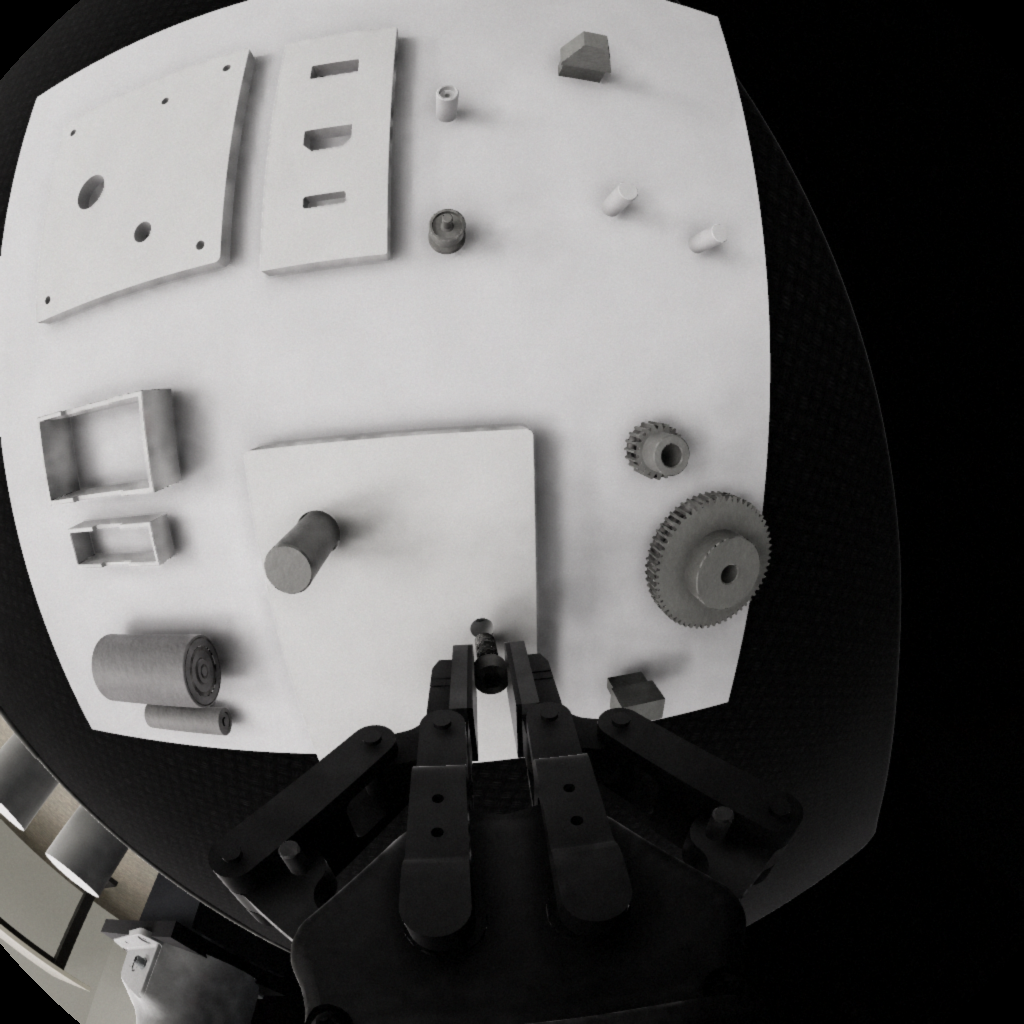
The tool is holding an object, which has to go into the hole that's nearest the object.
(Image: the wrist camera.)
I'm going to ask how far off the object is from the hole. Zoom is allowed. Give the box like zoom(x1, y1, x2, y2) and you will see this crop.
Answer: zoom(420, 590, 520, 690)
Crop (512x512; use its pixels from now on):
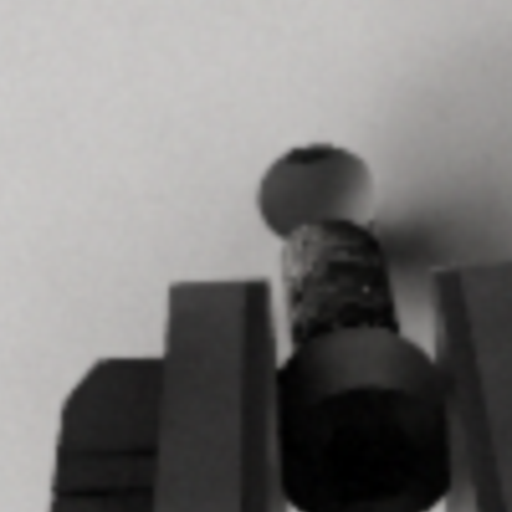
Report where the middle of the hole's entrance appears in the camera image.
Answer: [318, 197]
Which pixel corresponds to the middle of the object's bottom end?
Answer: [331, 260]
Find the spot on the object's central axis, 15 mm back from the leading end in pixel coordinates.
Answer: [349, 362]
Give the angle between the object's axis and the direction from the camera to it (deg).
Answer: 30.1
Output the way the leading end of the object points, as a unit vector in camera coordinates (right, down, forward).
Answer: [-0.14, -0.24, 0.96]
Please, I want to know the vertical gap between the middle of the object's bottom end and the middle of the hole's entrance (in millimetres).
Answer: 0.4
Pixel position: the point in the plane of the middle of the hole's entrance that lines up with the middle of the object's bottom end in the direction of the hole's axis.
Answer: [331, 257]
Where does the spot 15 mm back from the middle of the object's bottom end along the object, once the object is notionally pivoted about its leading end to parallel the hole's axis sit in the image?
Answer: [350, 366]
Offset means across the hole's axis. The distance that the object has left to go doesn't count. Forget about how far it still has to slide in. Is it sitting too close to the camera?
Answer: No
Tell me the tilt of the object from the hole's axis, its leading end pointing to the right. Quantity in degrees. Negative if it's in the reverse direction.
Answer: 0.0
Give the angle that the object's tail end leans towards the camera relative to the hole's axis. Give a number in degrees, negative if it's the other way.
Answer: 1.3
